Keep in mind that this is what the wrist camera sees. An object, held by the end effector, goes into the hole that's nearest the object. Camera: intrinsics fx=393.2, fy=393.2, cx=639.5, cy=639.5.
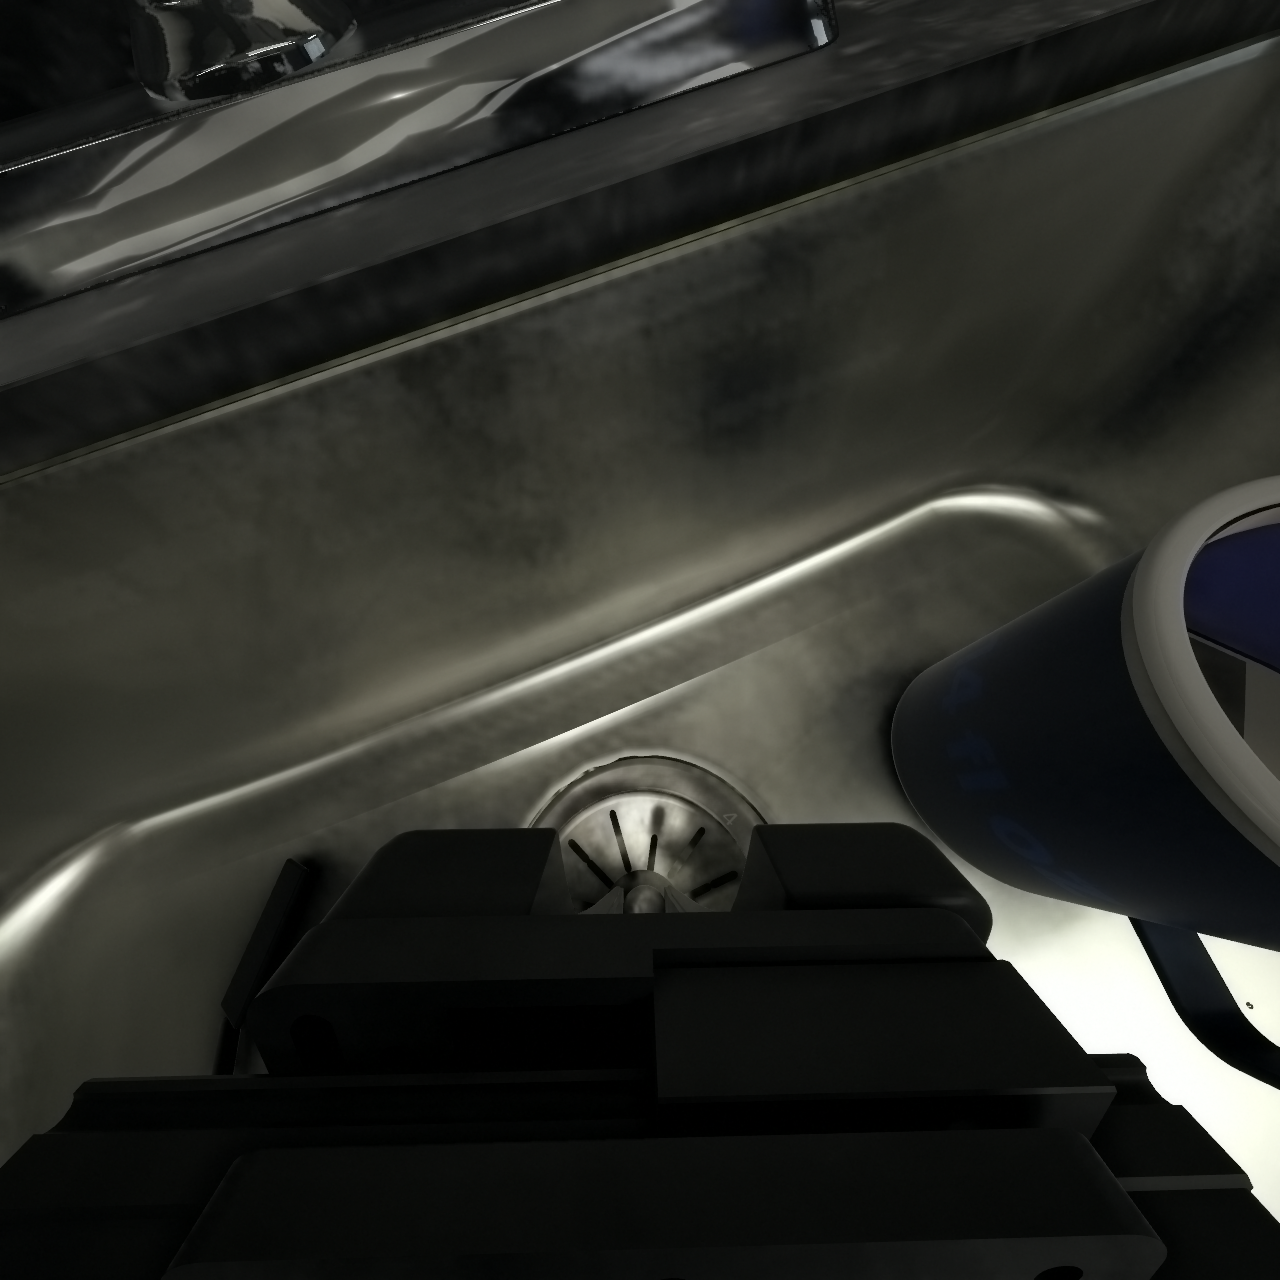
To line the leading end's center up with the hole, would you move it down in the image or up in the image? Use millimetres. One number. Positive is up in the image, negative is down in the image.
0.3
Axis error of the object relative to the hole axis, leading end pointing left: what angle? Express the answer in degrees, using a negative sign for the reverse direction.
8
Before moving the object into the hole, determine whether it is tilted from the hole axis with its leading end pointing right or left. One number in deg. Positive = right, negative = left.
-8
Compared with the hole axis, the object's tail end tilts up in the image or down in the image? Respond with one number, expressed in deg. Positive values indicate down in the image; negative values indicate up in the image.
-13
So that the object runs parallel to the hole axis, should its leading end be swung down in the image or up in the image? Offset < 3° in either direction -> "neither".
up
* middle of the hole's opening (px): [645, 912]
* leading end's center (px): [642, 917]
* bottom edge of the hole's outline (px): [646, 1139]
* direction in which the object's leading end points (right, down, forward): [-0.03, 0.61, 0.79]
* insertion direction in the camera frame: [0.12, 0.41, 0.90]
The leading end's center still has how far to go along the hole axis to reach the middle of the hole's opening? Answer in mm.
Can't tell exactly when looking along the axis: probably 0 to 10 mm. A look from the side would help.
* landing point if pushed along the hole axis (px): [644, 913]
